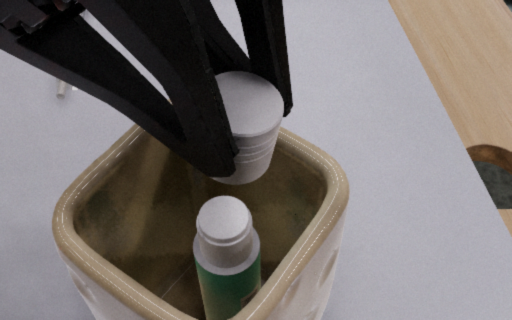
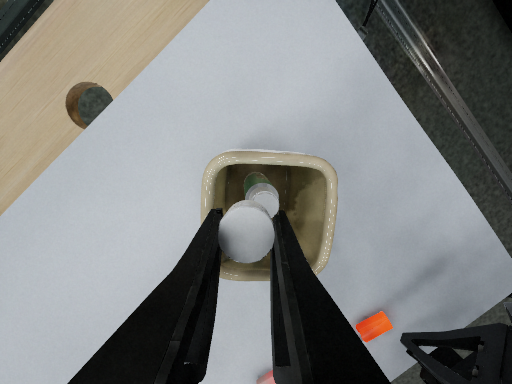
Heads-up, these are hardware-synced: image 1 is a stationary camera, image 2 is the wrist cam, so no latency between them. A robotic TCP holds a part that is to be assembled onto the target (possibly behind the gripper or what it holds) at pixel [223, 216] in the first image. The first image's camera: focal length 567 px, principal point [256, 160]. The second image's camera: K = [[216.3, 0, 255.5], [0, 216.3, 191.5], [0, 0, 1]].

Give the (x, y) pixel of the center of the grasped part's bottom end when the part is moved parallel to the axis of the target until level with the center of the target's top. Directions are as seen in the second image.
[246, 211]

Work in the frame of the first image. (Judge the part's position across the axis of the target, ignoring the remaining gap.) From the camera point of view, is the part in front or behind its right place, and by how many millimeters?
Behind, 11.2 mm

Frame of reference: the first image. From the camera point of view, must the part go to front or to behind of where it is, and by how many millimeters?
To front, 11.2 mm

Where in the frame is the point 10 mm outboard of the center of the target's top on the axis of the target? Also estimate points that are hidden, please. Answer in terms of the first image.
[222, 200]

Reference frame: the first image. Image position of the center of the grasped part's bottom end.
[232, 152]

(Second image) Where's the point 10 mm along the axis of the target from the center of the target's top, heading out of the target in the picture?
[266, 211]

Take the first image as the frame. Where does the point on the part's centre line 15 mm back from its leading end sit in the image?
[237, 123]

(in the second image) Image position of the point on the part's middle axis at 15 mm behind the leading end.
[246, 229]

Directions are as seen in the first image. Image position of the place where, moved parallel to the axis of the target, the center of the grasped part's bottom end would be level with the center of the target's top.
[235, 188]

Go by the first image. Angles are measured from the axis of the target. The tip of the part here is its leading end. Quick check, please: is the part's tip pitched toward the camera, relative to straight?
No

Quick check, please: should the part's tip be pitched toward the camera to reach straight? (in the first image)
Yes

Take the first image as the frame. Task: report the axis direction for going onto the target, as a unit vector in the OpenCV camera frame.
[0.01, 0.61, 0.79]

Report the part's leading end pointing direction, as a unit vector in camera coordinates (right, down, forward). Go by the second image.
[-0.02, -0.07, 1.00]

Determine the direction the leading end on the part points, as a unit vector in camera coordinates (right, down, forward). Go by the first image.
[-0.13, 0.59, 0.80]

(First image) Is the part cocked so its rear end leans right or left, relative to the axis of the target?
Right

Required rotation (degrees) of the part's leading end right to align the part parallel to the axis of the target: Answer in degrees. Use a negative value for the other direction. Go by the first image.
+8

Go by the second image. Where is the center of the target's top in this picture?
[265, 206]

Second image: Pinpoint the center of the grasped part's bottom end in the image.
[247, 222]

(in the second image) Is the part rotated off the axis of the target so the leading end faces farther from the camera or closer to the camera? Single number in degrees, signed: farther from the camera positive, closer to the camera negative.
+8
